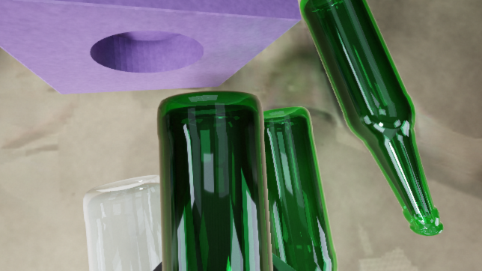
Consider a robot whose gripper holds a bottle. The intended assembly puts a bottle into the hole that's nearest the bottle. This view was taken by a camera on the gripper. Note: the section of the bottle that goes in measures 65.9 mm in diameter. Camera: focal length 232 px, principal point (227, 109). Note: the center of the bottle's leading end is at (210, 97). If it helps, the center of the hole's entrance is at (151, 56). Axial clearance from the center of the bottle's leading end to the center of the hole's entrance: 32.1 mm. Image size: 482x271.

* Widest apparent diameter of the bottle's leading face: 94 px
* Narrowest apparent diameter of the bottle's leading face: 14 px
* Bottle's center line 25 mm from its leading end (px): (212, 137)
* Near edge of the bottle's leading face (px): (215, 89)
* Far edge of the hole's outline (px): (158, 72)
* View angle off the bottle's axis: 81.8 deg
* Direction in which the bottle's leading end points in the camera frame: [-0.06, -0.99, 0.09]
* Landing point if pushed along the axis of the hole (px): (203, 50)
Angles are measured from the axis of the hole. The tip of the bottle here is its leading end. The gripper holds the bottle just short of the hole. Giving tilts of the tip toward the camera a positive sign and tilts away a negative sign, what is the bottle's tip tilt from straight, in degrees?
+3.0°
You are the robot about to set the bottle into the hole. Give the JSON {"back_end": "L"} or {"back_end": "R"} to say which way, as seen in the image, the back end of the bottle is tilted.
{"back_end": "L"}
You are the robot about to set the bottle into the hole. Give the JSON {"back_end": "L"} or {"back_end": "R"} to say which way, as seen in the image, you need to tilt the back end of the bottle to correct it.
{"back_end": "R"}
